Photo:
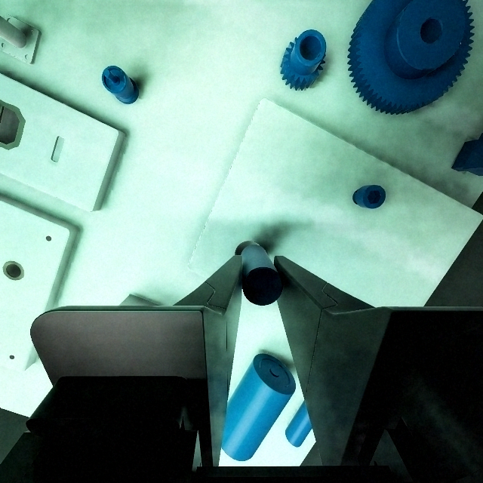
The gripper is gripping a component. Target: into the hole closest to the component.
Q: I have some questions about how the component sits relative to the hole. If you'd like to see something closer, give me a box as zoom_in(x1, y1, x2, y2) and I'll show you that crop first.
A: zoom_in(210, 210, 310, 310)
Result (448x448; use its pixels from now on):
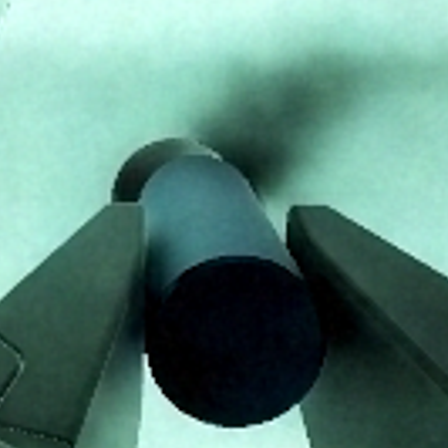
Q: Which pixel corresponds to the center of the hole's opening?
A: (174, 199)
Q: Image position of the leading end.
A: (196, 212)
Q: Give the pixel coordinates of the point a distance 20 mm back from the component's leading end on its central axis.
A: (209, 253)
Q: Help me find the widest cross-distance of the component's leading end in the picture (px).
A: 119
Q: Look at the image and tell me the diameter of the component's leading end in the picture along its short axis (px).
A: 115
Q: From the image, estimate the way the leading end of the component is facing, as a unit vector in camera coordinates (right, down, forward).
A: [-0.02, -0.17, 0.99]
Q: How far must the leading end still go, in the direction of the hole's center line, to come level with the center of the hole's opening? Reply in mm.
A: 3.3 mm
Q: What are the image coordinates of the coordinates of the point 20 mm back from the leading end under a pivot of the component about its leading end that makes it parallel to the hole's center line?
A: (210, 261)
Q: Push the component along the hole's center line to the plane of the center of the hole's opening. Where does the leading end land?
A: (194, 205)
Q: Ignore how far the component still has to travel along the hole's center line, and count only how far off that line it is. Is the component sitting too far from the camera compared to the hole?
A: Yes
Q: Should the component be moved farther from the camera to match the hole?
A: No
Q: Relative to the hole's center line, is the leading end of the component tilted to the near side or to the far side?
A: Far side
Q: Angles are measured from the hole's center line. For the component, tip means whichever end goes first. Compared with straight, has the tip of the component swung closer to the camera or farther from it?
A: farther
